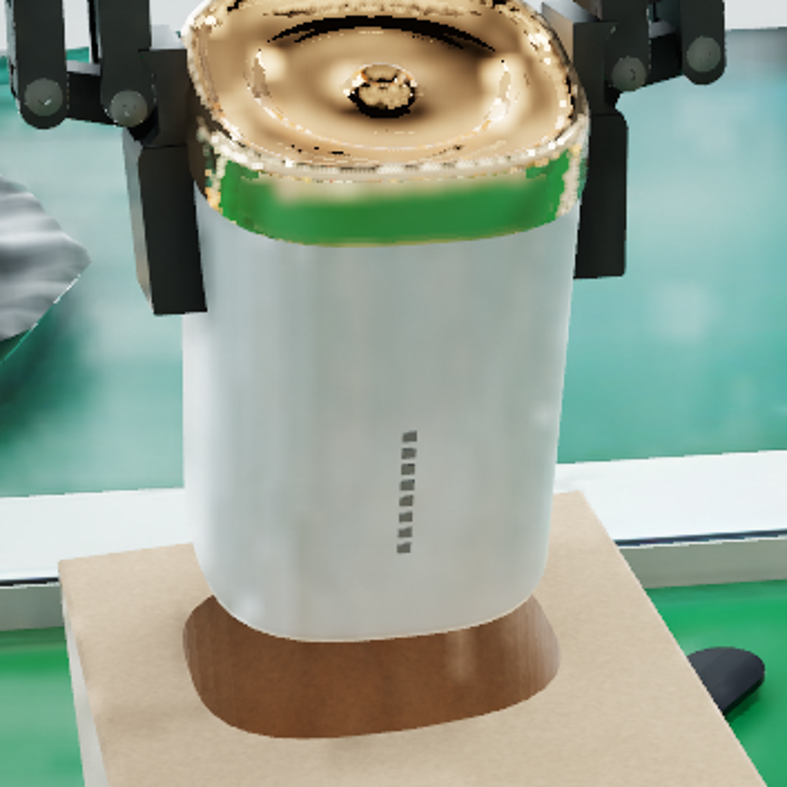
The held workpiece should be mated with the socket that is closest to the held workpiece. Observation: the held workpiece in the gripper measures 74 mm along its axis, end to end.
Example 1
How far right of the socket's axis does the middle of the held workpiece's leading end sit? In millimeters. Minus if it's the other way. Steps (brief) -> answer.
Lower end at x=364, y=532, socket at x=370, y=642
Gap along the axis ≈ 15.0 mm
Pushed straight in, it lands at x=371, y=626
Its miss has a component of 2.0 px right
Scale that way ≈ 7.03 px/mm
Offset = 2.0 / 7.03 = 0.3 mm
Final answer: 0.3
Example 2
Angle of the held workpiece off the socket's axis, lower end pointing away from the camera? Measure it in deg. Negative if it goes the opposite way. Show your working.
If it were straight, the held workpiece would be seen about 64° from end-on
It's seen about 51° from end-on
Its top leans 64 - 51 = 13° towards the camera, so its lower end points away from the camera
Final answer: 13
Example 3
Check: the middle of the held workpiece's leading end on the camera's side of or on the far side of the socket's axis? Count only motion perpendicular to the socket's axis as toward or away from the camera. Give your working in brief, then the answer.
Lower end at x=364, y=532, socket at x=370, y=642
Gap along the axis ≈ 15.0 mm
Pushed straight in, it lands at x=371, y=626
Its miss has a component of 15.8 px away from the camera
Scale that way ≈ 3.27 px/mm
Offset = 15.8 / 3.27 = 4.8 mm
Final answer: Far side
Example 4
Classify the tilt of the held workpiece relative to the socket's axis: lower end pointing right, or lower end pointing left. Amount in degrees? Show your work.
Lower end at x=364, y=532
50 mm back along its center line: x=376, y=232
If it were straight, that would be at x=341, y=194
The difference has a component of 31.8 px right
At about 7.64 px/mm, that's 31.8 / 7.64 = 4.2 mm
Its top leans asin(4.2 / 50) = 5° that way, so its lower end points left
Final answer: 5 deg left
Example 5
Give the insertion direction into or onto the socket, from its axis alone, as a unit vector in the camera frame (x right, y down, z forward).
[0.01, 0.88, 0.47]
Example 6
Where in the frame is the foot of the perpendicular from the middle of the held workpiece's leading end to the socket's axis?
x=363, y=547
